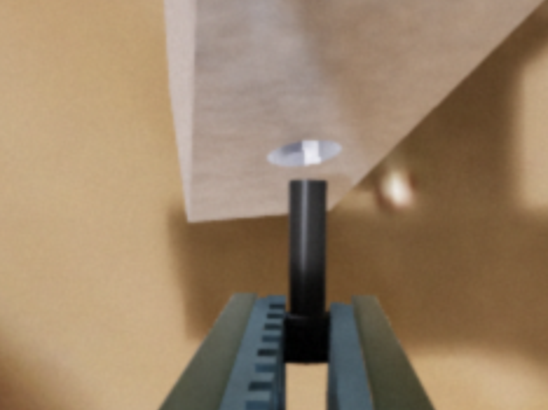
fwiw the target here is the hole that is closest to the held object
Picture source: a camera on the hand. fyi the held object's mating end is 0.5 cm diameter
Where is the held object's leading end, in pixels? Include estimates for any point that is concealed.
(307, 181)
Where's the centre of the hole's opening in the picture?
(304, 153)
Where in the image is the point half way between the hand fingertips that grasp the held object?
(303, 375)
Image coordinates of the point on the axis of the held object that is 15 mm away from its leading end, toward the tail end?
(307, 299)
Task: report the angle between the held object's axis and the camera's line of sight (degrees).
82.9
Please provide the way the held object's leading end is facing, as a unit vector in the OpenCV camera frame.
[0.00, -0.99, -0.16]
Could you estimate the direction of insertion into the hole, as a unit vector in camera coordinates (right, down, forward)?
[-0.13, -0.99, -0.03]
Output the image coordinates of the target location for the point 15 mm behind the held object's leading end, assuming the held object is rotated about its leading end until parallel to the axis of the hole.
(323, 298)
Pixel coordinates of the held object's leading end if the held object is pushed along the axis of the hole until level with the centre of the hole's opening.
(303, 147)
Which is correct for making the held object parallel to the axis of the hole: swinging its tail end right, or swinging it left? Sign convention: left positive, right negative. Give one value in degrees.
-8.0
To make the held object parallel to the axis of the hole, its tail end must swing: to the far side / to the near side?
Near side
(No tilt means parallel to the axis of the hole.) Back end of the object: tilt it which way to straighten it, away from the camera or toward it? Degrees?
Toward the camera, 7.5°
